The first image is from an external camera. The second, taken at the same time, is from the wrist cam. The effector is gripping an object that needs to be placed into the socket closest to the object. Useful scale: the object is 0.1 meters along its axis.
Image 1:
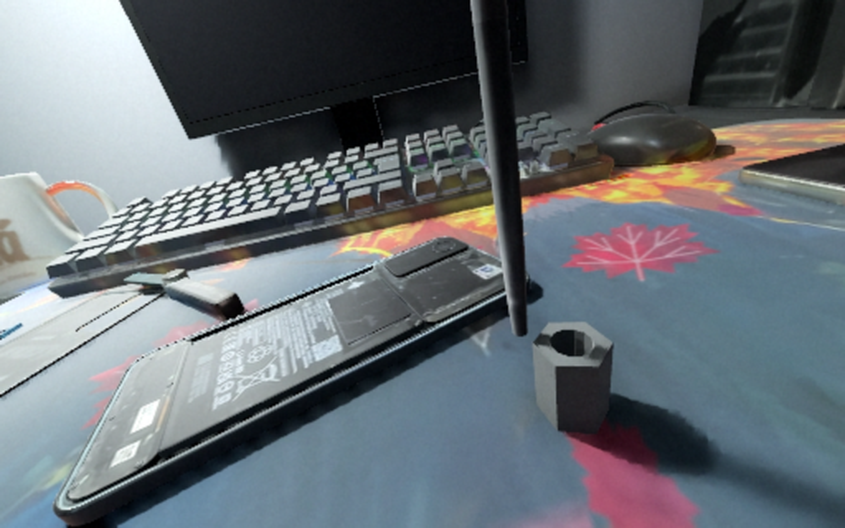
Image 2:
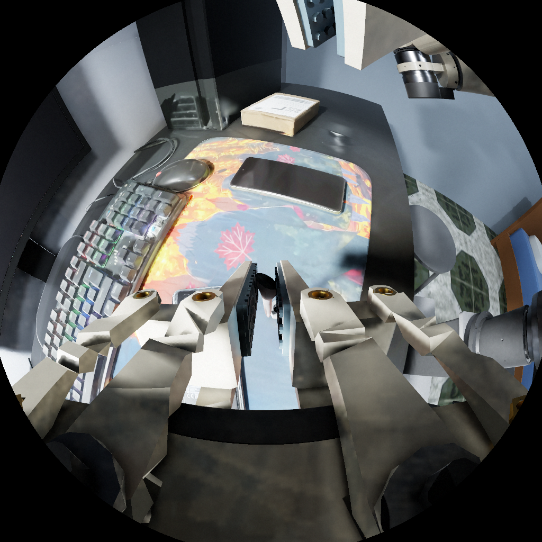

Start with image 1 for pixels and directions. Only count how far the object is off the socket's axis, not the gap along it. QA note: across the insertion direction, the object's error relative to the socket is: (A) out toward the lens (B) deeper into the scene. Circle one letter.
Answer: B
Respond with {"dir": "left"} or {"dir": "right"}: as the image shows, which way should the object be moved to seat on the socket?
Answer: {"dir": "right"}
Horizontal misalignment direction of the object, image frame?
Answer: left
